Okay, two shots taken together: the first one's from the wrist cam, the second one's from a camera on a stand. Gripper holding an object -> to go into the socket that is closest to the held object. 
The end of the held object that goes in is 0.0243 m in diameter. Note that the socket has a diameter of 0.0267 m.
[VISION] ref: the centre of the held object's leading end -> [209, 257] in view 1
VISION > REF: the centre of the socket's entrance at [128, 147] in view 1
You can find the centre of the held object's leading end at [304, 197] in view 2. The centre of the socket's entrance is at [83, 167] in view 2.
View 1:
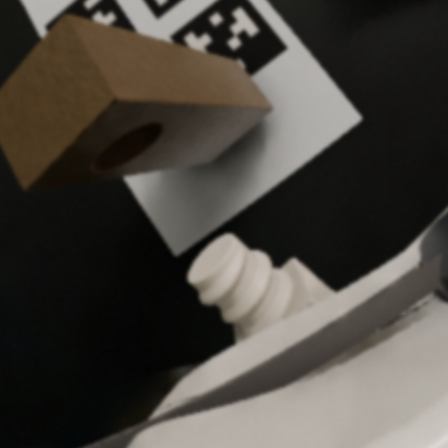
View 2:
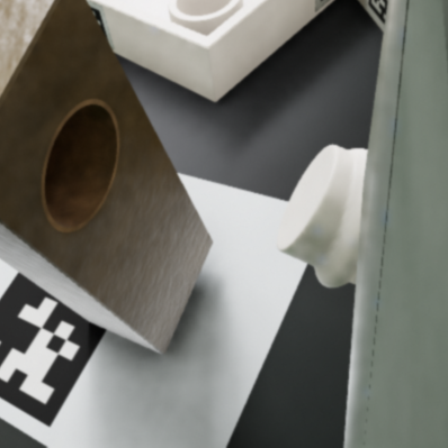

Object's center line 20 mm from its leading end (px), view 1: [255, 296]
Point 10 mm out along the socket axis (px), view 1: [144, 172]
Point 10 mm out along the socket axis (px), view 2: [124, 178]
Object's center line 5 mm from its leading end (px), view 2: [332, 210]
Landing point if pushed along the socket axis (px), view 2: [85, 143]
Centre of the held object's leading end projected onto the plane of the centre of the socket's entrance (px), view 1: [130, 140]
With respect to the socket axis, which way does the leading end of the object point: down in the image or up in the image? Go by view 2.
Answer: Up
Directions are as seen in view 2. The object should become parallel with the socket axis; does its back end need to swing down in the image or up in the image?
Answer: Up
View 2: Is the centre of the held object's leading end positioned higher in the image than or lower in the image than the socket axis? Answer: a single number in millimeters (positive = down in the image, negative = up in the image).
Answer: -5.0
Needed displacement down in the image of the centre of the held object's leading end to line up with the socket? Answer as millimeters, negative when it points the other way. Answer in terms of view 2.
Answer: 5.0
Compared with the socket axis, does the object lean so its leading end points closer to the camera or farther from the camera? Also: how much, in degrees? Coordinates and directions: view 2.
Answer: 24.1 deg closer
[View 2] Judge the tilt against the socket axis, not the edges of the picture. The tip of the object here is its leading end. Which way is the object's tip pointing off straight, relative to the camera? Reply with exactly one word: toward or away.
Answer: toward
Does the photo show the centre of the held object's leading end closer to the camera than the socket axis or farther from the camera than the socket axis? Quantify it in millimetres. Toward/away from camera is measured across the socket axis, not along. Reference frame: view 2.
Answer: 1.7 mm closer
